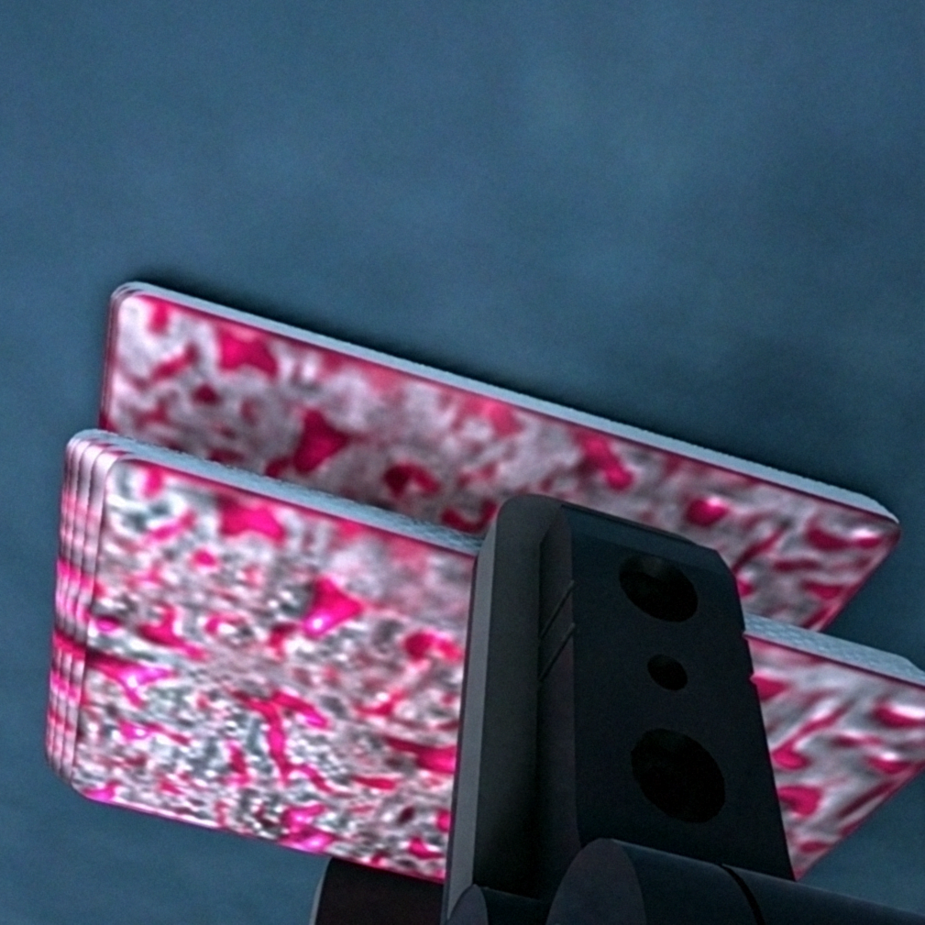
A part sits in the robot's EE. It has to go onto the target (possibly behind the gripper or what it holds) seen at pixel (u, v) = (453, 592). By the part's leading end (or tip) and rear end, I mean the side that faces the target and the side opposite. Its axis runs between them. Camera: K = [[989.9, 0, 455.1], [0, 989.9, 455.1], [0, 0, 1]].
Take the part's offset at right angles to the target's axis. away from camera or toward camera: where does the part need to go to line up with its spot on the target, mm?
toward camera, 5.4 mm
